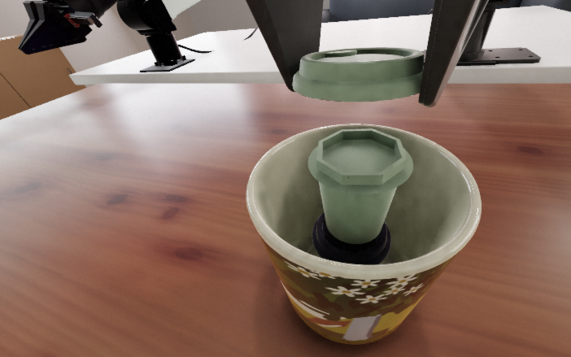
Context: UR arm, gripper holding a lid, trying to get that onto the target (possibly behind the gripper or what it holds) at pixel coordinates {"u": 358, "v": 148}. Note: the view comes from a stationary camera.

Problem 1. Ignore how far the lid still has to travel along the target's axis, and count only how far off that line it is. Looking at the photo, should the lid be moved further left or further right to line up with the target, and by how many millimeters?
Further right, 2 mm
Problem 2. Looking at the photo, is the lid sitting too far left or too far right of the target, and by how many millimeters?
Too far left, 2 mm
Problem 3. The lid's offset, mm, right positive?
-2 mm
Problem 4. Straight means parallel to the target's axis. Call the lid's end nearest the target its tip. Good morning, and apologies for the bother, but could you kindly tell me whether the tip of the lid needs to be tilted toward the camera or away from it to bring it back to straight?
Away
